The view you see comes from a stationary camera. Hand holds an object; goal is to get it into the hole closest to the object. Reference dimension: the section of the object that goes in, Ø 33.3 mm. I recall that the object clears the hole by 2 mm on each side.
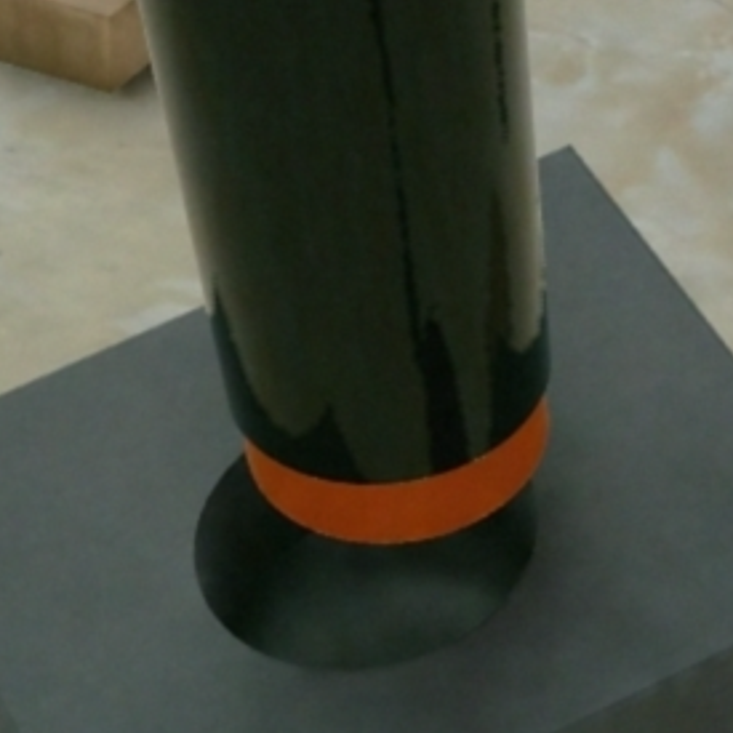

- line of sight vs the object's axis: 46°
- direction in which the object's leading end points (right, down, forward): [0.07, 0.68, 0.73]
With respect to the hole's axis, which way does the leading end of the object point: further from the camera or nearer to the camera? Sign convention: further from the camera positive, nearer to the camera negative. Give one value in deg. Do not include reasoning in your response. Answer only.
-4
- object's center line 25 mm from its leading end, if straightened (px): (356, 271)
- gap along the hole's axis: 12.1 mm
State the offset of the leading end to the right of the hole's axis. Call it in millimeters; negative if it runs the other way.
5.8
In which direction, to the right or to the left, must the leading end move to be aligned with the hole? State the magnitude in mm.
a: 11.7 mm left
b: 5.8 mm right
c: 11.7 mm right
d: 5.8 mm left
d
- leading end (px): (398, 440)
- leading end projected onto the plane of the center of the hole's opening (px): (416, 513)
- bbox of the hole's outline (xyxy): [194, 398, 538, 670]
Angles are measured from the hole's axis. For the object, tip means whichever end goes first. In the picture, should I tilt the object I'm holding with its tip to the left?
No
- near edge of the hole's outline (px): (398, 663)
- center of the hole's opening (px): (365, 529)
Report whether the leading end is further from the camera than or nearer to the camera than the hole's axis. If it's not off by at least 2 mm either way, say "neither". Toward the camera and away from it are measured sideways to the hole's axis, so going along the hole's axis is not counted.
neither
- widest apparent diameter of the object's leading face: 302 px
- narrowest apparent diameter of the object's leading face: 208 px
